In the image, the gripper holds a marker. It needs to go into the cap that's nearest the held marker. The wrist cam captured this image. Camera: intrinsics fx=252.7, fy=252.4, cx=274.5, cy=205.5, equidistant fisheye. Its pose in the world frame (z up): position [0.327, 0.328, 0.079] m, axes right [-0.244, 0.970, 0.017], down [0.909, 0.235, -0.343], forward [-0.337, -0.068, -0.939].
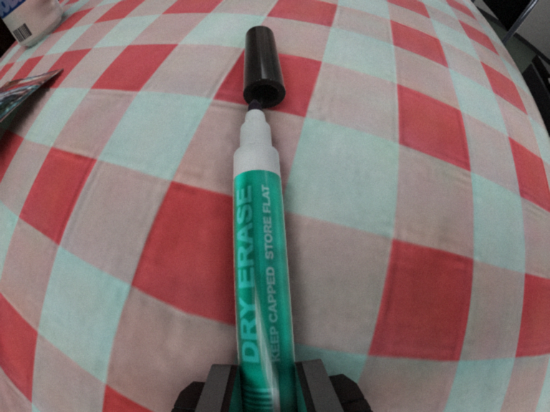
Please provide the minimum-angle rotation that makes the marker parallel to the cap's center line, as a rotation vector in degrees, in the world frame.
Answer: [-1, 2, 1]

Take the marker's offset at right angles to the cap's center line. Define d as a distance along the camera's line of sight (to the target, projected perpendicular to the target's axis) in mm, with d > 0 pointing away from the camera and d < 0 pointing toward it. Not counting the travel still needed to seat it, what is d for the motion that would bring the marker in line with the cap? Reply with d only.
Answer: -1.6

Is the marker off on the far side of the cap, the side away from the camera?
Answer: Yes

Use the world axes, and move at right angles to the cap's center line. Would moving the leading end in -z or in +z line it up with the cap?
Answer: +z

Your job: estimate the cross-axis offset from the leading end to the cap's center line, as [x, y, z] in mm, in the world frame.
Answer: [-1.2, 3.7, 1.6]

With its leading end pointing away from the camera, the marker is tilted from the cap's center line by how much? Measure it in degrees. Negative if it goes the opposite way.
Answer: 3

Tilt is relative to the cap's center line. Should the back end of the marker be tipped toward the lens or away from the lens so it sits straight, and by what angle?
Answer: Away from the lens, 3°

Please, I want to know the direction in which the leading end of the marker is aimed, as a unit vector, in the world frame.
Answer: [-0.95, -0.31, -0.04]
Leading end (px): [254, 100]
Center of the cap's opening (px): [264, 95]
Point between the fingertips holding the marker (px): [269, 405]
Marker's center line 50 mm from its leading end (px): [258, 224]
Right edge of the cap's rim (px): [278, 94]
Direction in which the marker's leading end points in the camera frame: [-0.06, -0.92, 0.38]
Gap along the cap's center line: 1.0 mm
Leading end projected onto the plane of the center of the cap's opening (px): [254, 98]
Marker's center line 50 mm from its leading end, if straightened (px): [261, 226]
